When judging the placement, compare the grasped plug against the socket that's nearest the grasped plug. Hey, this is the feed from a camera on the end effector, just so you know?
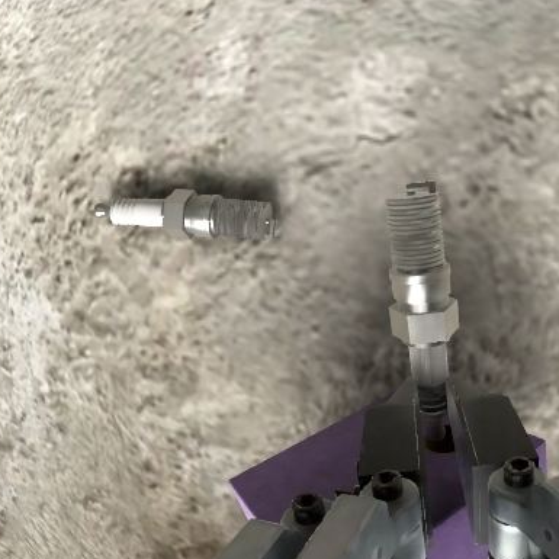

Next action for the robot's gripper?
Tilt the grasped plug's back end 5.2° left and 5.0° to the far side, pivoting on its leading end. Move the grasped plug 4.0 mm right. Then slide it straight in.
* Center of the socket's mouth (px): (449,438)
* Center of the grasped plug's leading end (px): (435,436)
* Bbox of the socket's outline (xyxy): [423, 424, 474, 453]
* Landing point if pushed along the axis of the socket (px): (436,439)
